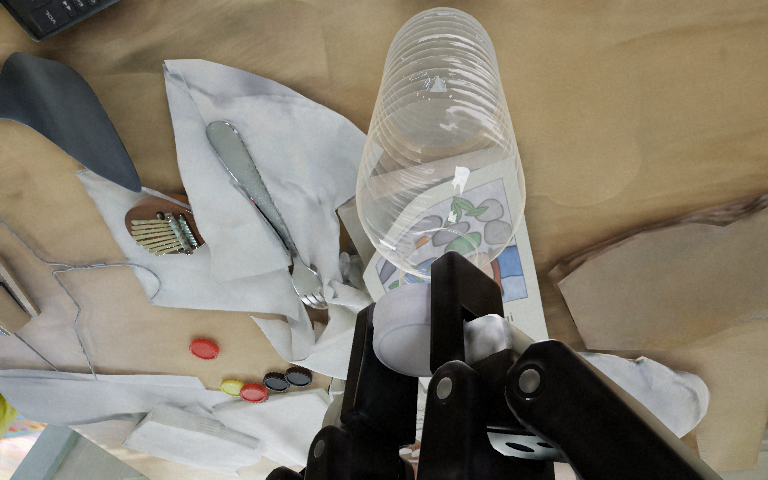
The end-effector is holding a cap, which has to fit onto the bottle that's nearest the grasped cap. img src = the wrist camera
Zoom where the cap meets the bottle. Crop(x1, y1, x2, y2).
crop(330, 160, 550, 380)
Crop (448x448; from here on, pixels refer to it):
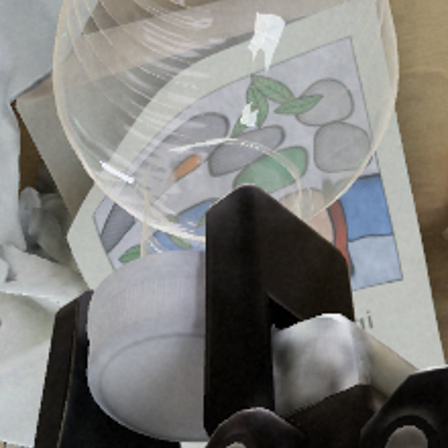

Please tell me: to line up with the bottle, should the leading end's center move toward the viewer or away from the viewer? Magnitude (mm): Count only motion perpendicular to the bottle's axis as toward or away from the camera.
Toward, 3 mm

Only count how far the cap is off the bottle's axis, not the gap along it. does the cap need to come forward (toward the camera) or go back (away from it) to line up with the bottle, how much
forward, 3 mm

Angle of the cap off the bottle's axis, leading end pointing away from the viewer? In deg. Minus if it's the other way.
-1

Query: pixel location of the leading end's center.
[189, 318]

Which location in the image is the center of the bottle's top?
[221, 214]

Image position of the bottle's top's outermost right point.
[313, 216]

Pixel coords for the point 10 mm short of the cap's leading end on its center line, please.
[188, 377]

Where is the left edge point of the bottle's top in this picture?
[131, 211]

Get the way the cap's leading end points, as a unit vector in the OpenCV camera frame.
[0.08, -0.66, 0.75]

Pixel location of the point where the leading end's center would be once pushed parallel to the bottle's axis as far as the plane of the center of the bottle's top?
[193, 225]

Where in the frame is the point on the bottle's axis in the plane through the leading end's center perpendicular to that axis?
[220, 307]
